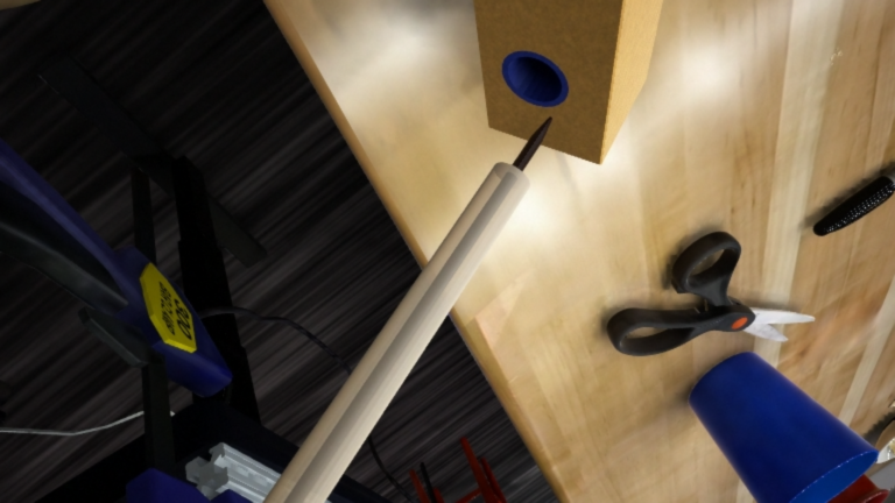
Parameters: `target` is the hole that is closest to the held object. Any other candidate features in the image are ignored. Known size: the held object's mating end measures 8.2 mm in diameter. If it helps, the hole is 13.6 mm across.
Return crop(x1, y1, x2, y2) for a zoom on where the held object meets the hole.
crop(400, 0, 710, 310)
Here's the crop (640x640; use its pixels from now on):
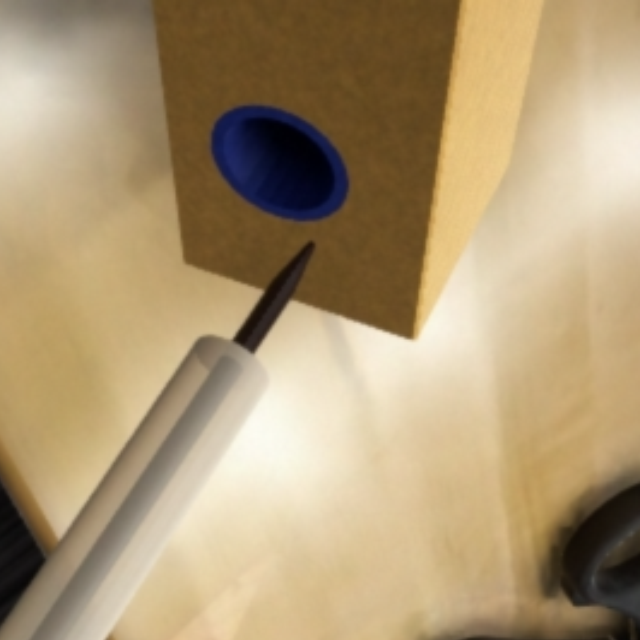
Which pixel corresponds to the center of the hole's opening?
(278, 165)
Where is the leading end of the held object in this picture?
(312, 244)
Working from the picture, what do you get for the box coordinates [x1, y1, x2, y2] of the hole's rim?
[223, 117, 335, 210]
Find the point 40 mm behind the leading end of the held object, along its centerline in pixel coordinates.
(96, 565)
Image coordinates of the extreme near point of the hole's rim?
(298, 128)
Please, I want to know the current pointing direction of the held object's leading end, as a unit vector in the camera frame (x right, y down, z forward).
[0.53, -0.78, 0.31]
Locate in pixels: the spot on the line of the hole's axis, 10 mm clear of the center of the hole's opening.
(238, 230)
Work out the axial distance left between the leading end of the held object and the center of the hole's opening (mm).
14.5 mm
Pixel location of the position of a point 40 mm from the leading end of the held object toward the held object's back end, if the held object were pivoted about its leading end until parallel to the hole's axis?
(119, 574)
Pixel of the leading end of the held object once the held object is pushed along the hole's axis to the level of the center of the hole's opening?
(371, 142)
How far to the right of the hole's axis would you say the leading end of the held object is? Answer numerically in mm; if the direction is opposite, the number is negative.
7.3
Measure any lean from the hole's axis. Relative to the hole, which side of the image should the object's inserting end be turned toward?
Left
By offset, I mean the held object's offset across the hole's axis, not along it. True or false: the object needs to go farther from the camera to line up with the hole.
True
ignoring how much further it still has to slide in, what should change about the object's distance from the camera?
make it farther
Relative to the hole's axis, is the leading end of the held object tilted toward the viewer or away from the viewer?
toward
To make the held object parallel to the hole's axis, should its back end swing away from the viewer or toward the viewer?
toward
